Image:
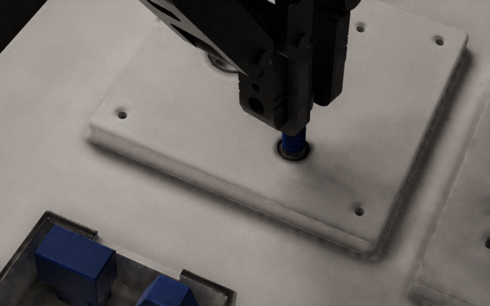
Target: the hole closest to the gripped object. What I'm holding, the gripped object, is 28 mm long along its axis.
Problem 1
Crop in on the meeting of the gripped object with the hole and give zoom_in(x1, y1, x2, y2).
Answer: zoom_in(240, 100, 340, 200)
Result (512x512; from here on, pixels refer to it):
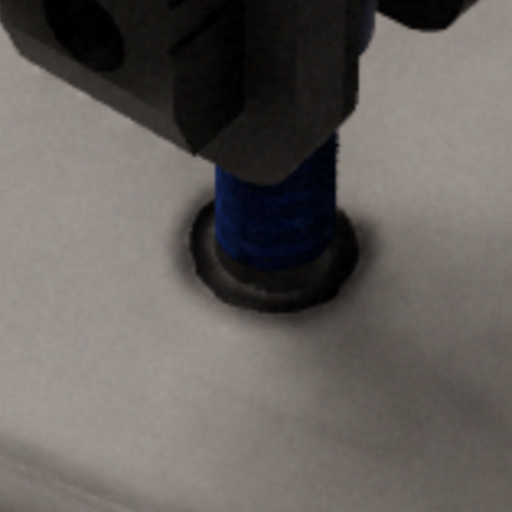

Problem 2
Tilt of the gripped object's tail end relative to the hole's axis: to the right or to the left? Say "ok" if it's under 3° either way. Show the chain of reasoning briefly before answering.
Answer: Bottom at (275, 231)
10 mm back along its center line: (276, 130)
If it were straight, that would be at (291, 137)
The difference has a component of 16.3 px to the left
At about 15.01 px/mm, that's 16.3 / 15.01 = 1.1 mm
Its tail end leans asin(1.1 / 10) = 6° that way, so its bottom points to the right
Final answer: Left
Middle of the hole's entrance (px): (273, 246)
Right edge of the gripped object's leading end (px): (335, 237)
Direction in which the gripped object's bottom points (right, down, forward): [0.03, 0.67, 0.74]
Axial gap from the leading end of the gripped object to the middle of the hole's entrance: 1.1 mm
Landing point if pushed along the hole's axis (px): (273, 241)
